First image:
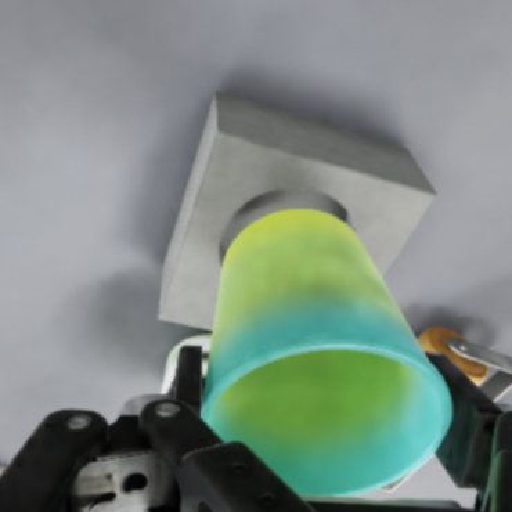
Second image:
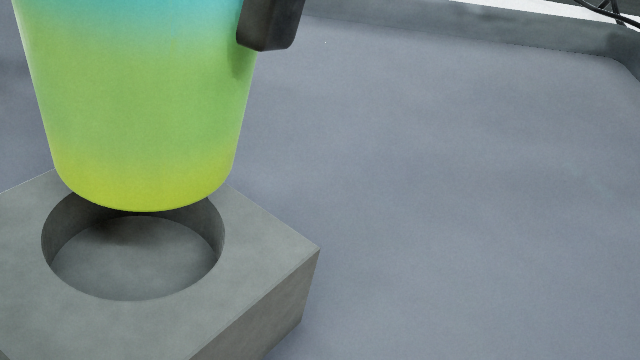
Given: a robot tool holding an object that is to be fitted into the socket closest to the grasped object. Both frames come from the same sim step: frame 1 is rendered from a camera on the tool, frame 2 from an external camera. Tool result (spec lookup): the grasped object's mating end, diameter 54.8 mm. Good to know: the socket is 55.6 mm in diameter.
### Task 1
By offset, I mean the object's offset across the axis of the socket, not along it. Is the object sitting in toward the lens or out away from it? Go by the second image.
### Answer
out
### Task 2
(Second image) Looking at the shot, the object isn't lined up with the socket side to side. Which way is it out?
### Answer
Right
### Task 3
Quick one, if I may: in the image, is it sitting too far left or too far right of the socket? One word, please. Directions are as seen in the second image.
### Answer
right
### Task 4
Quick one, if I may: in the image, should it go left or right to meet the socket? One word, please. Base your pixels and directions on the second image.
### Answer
left
